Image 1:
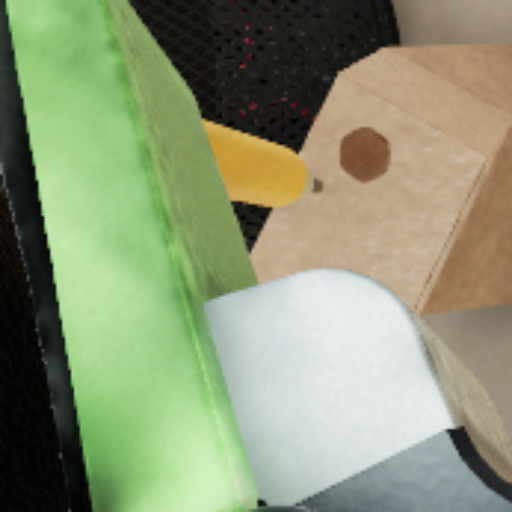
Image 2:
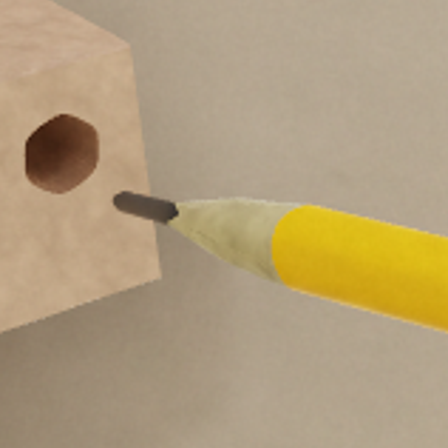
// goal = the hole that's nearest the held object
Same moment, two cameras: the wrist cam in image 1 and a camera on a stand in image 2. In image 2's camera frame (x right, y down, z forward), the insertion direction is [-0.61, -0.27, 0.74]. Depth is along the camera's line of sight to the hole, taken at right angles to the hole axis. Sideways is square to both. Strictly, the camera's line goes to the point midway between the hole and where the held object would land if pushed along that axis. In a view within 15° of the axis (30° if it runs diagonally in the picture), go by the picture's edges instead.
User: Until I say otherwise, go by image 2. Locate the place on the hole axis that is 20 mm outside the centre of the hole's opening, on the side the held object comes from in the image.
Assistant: (156,217)
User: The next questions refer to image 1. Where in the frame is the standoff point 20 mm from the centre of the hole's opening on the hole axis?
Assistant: (339,177)
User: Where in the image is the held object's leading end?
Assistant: (318,186)
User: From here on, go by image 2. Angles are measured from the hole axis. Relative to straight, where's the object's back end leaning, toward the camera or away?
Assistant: It's leaning away from the camera.
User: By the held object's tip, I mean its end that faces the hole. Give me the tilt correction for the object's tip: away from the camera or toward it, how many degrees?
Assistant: Away from the camera, 4°
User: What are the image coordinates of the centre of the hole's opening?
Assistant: (62,154)
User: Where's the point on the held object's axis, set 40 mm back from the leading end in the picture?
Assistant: (425,279)
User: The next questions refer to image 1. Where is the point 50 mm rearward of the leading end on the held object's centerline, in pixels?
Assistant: (231,164)
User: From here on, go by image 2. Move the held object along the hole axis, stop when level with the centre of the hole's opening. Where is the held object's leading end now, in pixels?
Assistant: (30,141)
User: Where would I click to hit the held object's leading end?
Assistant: (115,199)
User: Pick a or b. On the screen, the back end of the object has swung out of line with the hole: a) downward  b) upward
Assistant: b
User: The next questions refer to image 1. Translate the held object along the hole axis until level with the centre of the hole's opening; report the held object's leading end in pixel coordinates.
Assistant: (343,165)
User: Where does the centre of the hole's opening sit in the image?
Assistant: (364,154)
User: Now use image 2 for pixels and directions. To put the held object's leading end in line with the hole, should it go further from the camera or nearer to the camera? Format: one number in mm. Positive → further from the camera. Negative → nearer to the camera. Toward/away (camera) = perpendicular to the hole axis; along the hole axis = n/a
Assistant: 4
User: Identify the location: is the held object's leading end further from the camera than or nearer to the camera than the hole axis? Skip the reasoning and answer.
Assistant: Nearer
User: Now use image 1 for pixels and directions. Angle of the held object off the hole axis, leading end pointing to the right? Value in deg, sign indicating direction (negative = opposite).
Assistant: 0
